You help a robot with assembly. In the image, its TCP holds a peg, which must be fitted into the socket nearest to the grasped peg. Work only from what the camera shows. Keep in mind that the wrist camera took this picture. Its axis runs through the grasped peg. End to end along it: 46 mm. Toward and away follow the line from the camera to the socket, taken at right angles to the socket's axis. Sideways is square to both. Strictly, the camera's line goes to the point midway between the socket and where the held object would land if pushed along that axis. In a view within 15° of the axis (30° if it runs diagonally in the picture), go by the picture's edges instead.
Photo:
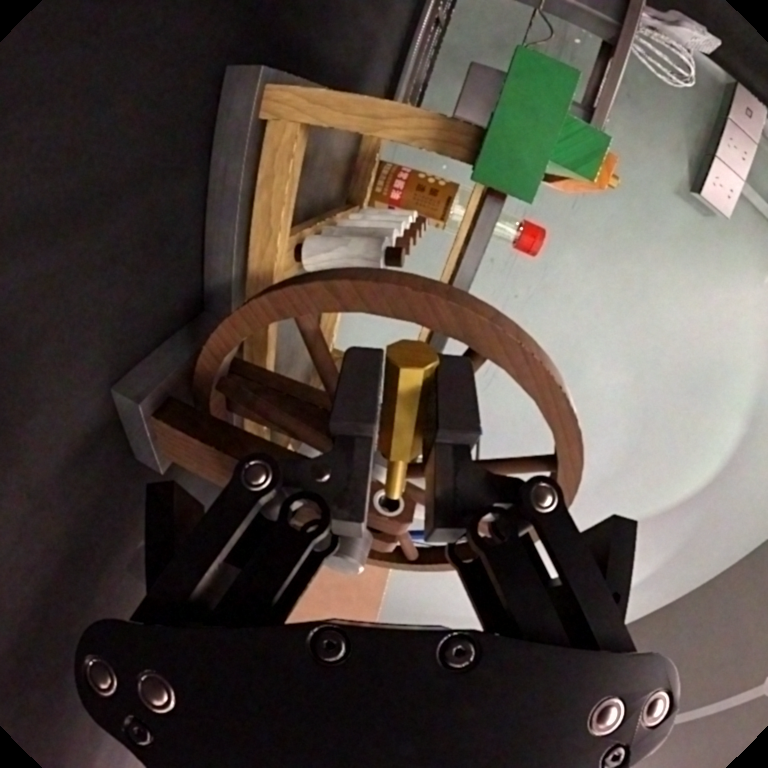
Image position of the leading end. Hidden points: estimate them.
[393, 493]
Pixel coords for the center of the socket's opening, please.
[388, 502]
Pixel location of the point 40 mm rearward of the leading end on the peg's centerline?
[409, 377]
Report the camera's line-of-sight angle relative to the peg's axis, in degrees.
34°
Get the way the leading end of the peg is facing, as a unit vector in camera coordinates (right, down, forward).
[-0.06, 0.78, 0.62]
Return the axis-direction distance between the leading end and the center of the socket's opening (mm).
5.1 mm
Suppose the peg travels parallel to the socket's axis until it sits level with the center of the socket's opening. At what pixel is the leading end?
[388, 502]
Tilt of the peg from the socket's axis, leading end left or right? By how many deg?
Right, 9°
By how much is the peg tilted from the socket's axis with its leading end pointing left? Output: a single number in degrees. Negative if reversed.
-9
